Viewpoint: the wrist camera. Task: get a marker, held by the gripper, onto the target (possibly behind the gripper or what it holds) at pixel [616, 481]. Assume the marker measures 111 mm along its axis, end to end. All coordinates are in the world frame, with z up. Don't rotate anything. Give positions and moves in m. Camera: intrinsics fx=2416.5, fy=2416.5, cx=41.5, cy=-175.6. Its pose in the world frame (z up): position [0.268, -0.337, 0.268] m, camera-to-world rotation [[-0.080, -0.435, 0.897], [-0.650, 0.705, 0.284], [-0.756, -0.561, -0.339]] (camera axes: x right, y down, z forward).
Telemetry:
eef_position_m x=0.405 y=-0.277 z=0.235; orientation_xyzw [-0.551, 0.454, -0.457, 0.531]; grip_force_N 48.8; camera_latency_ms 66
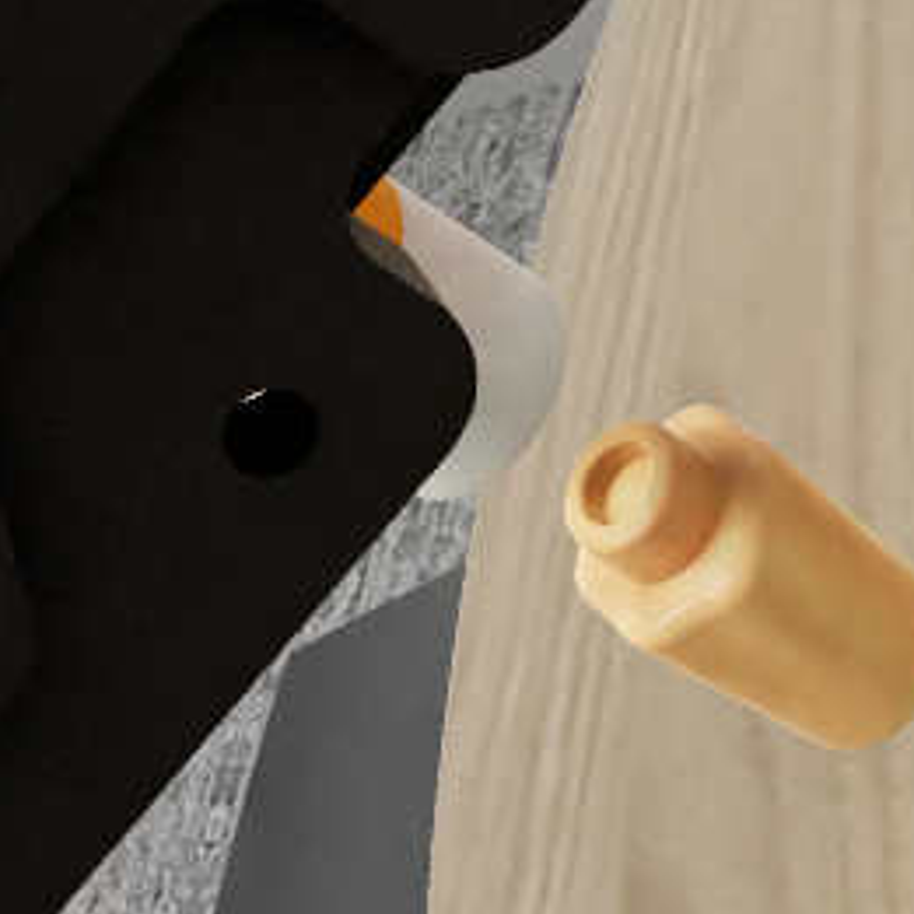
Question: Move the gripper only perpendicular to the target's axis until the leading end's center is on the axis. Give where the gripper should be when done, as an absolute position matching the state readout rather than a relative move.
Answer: x=0.409 y=-0.275 z=0.235
